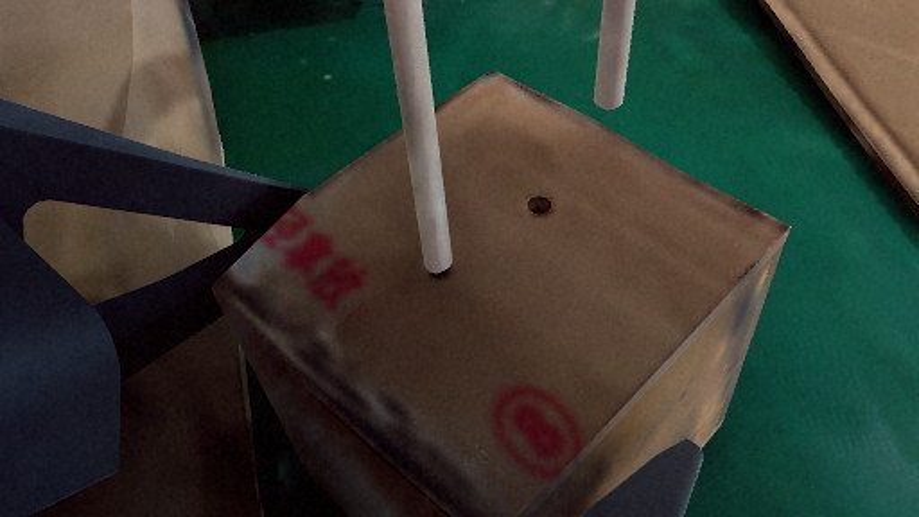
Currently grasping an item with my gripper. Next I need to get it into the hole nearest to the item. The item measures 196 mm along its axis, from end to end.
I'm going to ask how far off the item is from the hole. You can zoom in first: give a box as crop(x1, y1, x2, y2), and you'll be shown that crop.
crop(480, 0, 820, 340)
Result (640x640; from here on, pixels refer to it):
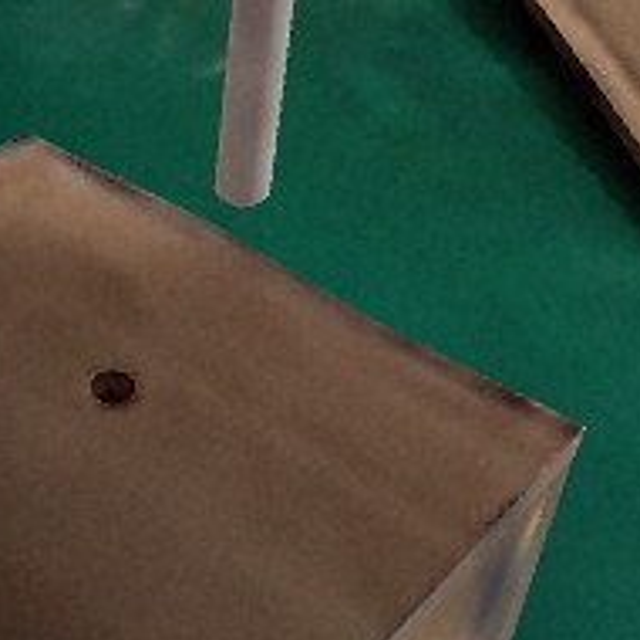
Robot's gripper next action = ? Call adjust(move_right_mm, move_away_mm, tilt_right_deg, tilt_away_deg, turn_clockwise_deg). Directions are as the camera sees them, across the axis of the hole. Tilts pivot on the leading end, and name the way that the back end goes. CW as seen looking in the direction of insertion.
adjust(-10.0, -2.4, 1, 0, 0)
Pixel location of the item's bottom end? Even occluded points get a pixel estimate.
(241, 194)
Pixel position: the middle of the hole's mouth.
(112, 386)
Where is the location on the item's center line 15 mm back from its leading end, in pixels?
(258, 41)
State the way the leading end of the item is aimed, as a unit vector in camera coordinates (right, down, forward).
[0.05, 0.66, 0.75]
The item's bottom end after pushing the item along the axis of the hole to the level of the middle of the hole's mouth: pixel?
(217, 378)
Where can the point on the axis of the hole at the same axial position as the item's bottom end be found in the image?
(123, 204)
